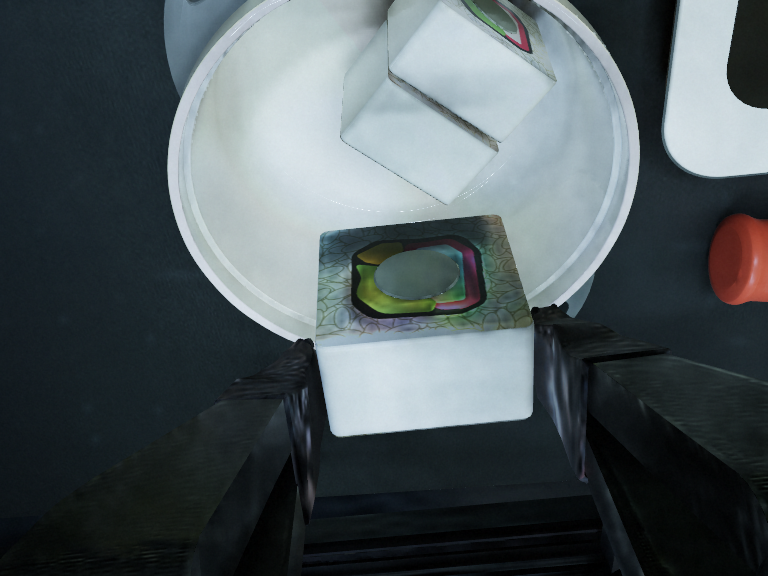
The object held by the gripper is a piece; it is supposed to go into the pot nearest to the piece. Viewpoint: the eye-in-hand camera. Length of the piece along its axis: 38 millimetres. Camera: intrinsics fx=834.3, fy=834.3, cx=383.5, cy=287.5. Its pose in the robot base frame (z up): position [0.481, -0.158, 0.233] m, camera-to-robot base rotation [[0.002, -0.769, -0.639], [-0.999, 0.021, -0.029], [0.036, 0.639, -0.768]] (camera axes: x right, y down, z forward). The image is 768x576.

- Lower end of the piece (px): (413, 265)
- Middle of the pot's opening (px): (404, 195)
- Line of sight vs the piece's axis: 34 degrees
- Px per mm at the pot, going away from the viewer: 3.4
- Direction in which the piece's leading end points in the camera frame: [-0.04, -0.58, 0.82]
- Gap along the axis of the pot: 37.0 mm
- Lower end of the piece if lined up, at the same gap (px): (414, 290)
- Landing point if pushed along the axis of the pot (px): (404, 172)
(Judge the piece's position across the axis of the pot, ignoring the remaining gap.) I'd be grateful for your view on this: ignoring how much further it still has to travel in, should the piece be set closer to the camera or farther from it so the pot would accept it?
farther
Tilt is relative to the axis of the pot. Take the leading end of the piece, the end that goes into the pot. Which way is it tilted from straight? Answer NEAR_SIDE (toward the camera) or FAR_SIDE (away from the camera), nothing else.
FAR_SIDE
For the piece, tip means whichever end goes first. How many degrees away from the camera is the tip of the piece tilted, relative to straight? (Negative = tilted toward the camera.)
5°
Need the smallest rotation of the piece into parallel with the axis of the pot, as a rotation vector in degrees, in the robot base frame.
[0, -5, 0]
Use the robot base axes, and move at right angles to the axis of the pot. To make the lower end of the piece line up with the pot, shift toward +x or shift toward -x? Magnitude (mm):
-x, 6.9 mm
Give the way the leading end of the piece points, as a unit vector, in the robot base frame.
[-0.08, 0.01, -1.00]
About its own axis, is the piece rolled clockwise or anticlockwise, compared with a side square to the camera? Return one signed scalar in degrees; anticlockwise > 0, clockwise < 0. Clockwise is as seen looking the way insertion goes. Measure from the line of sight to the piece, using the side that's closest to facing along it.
-2
